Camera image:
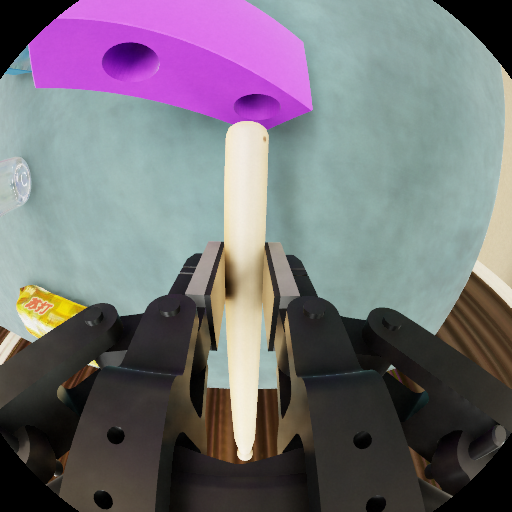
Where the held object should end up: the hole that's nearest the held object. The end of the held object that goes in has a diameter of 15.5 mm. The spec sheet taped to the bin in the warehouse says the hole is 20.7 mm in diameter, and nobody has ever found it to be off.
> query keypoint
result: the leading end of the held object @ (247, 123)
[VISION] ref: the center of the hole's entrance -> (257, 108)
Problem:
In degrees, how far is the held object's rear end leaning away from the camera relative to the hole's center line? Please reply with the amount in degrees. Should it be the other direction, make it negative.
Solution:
12.2

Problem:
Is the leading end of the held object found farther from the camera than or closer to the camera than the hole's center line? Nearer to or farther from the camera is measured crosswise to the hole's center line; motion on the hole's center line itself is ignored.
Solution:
closer

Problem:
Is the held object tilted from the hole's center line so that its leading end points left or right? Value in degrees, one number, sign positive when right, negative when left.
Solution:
0.4

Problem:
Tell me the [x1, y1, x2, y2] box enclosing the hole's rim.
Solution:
[233, 93, 280, 119]

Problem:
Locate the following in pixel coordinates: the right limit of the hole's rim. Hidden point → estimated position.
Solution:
(280, 109)

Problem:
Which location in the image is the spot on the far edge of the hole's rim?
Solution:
(256, 119)

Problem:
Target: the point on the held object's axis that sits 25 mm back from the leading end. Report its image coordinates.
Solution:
(245, 188)

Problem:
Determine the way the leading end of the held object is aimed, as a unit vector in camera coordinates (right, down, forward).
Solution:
[0.03, -0.96, -0.27]

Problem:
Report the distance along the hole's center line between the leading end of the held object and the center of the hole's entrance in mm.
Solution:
15.0 mm

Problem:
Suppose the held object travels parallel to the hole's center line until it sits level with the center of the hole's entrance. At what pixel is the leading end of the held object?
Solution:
(248, 93)
